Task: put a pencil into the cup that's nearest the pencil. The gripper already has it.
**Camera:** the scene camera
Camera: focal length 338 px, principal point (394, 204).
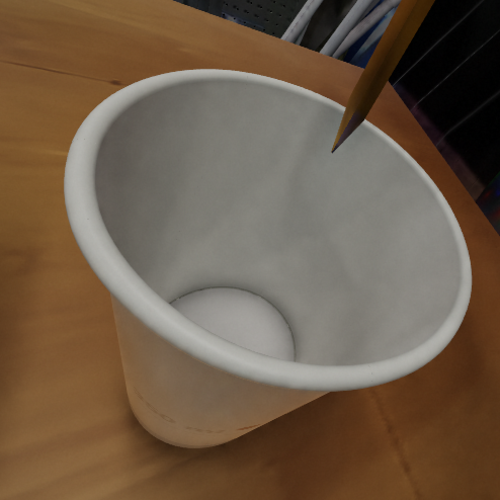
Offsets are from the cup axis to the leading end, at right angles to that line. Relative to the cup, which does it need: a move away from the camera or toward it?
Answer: toward

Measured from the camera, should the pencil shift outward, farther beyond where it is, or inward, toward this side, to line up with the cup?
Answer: Inward

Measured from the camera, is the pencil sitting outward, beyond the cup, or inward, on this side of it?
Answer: Outward
